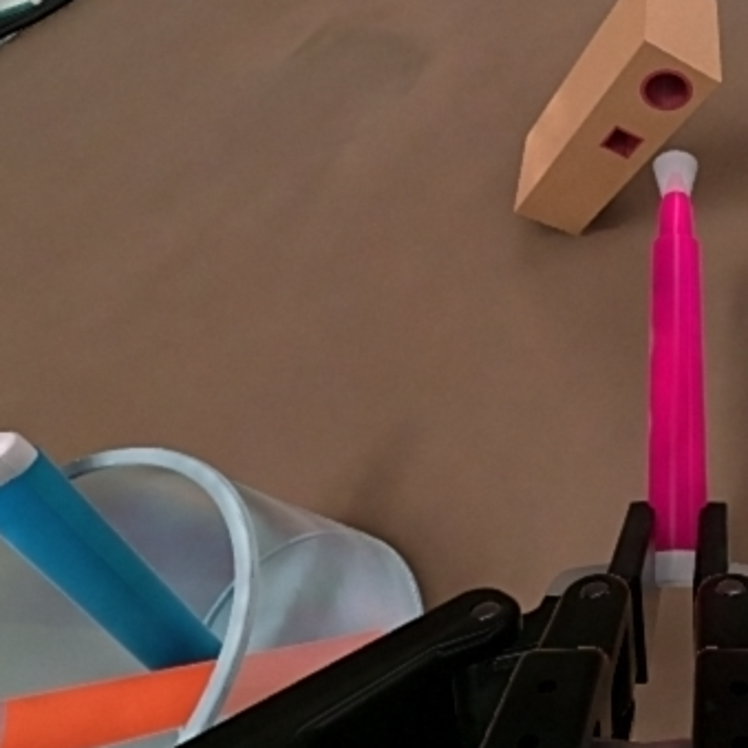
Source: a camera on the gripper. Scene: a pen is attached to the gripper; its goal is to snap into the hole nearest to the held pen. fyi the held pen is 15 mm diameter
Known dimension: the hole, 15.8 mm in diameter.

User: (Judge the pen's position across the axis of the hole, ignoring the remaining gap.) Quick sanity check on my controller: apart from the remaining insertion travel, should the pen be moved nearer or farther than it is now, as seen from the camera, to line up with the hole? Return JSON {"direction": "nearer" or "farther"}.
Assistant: {"direction": "nearer"}

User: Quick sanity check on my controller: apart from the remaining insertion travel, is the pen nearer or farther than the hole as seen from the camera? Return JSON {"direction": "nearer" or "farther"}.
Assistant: {"direction": "farther"}

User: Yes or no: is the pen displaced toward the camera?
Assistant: No

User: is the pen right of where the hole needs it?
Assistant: yes

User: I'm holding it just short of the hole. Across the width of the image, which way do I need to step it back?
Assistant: To the left.

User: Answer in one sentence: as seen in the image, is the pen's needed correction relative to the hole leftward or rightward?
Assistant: Its needed correction is leftward.
